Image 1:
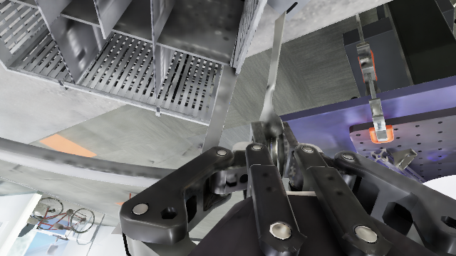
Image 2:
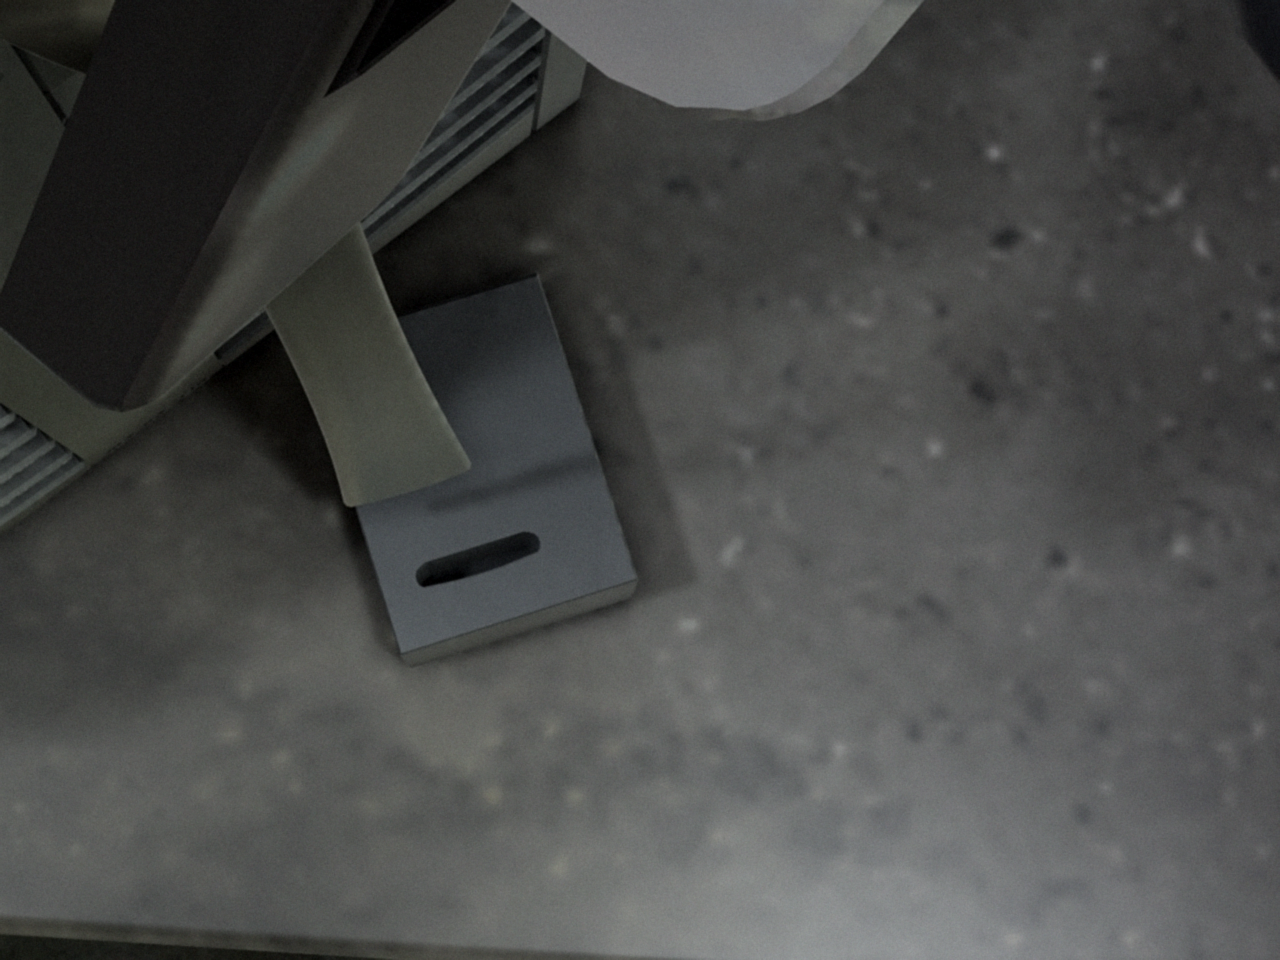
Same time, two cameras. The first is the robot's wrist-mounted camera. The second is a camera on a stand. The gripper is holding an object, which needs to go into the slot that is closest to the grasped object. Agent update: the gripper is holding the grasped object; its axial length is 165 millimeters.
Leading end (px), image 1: (280, 16)
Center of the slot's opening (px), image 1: (291, 8)
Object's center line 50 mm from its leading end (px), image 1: (277, 52)
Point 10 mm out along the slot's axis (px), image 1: (291, 14)
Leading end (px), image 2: (408, 483)
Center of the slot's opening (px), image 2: (478, 559)
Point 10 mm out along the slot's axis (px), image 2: (475, 547)
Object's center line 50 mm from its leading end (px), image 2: (362, 390)
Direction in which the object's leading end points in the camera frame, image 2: [-0.05, 0.16, 0.99]
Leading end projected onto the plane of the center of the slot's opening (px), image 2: (417, 507)
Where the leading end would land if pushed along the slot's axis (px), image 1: (281, 6)
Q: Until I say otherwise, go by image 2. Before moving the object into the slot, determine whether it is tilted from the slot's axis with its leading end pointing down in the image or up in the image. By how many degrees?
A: Up, 1.5°
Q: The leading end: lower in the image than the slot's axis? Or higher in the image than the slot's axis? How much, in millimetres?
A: Higher, 6.1 mm
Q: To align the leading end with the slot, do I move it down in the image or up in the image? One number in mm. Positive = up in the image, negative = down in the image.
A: -6.1
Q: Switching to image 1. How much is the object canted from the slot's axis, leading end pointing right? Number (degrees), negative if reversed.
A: -0.5
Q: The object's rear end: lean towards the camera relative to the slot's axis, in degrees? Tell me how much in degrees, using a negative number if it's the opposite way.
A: -1.4
